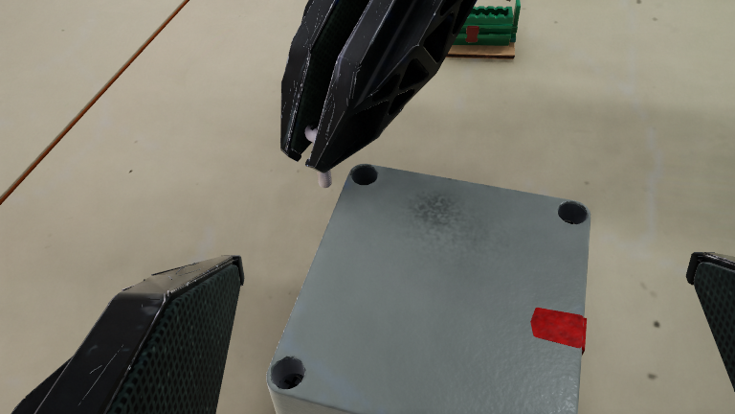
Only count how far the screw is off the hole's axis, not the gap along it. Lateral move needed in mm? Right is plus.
12 mm
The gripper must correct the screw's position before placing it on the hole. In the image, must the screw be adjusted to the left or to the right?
To the right
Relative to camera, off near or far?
Near
